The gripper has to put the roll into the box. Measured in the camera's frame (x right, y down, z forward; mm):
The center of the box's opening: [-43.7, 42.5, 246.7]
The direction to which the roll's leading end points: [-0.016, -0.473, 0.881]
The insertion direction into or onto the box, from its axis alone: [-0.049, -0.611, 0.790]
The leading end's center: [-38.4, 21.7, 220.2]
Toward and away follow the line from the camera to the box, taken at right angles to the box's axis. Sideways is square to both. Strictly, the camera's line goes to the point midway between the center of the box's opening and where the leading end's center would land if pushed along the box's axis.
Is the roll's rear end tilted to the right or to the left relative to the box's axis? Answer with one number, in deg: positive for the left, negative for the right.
3.6
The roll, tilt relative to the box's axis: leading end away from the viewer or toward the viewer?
Away
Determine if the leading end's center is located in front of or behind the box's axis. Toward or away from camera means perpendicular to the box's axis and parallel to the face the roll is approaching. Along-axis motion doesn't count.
In front
